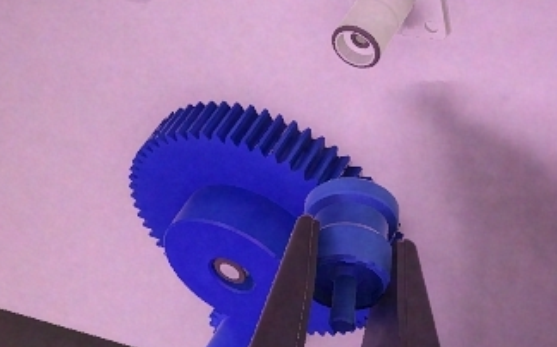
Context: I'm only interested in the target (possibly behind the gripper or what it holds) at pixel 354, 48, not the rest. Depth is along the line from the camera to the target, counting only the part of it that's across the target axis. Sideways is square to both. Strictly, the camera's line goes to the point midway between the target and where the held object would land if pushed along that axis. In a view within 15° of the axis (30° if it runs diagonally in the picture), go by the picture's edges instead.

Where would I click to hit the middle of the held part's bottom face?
(352, 206)

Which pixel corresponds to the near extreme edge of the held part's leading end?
(369, 178)

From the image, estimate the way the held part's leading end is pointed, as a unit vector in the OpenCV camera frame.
[0.07, -0.72, 0.69]

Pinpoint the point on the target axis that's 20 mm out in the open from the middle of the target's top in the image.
(298, 132)

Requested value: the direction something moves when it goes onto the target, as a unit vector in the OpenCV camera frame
[0.41, -0.67, 0.62]

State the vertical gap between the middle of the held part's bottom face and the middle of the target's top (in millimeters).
17

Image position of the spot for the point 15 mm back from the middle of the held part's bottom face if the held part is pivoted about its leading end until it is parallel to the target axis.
(310, 278)

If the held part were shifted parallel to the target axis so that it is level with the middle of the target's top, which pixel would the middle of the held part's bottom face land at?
(395, 133)

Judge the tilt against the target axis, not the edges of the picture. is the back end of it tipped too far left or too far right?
right

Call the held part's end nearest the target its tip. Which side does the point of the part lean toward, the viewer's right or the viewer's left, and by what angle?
The viewer's left, 19°

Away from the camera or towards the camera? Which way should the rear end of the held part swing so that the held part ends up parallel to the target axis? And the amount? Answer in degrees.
8° away

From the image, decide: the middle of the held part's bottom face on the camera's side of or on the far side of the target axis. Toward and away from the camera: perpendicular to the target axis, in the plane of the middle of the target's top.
Far side

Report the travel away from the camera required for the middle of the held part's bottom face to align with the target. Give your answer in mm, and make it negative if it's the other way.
-12
